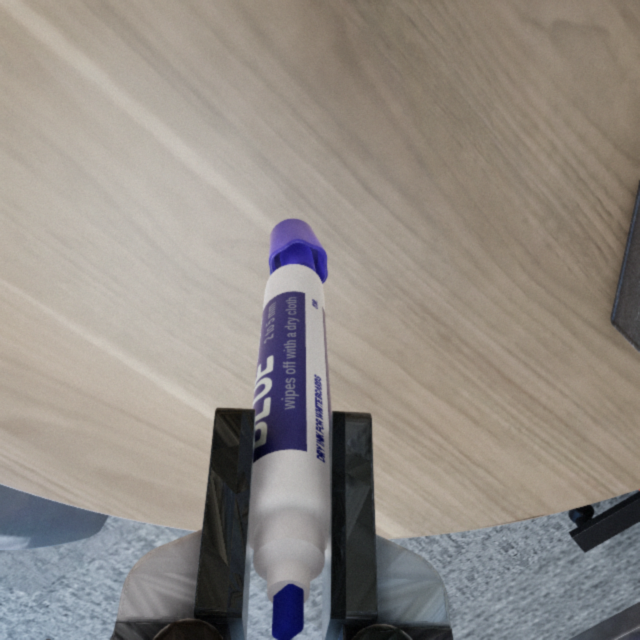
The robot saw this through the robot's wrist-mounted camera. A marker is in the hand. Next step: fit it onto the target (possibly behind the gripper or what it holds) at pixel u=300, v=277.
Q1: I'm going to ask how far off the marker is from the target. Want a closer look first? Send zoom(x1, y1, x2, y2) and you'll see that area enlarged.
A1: zoom(240, 240, 350, 350)
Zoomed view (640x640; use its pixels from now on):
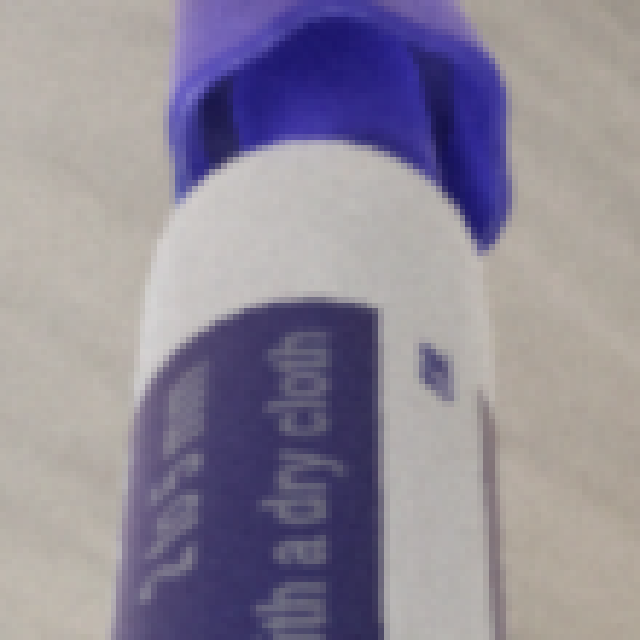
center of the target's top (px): (353, 215)
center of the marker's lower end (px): (317, 288)
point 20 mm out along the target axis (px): (395, 404)
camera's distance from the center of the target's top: 20.1 cm
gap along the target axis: 7.4 mm
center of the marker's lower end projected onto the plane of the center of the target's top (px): (304, 222)

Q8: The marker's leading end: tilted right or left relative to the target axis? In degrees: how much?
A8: right, 6°

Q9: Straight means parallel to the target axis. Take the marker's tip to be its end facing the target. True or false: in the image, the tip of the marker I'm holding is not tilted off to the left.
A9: True

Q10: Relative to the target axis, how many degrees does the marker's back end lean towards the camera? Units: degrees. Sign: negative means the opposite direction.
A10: 2
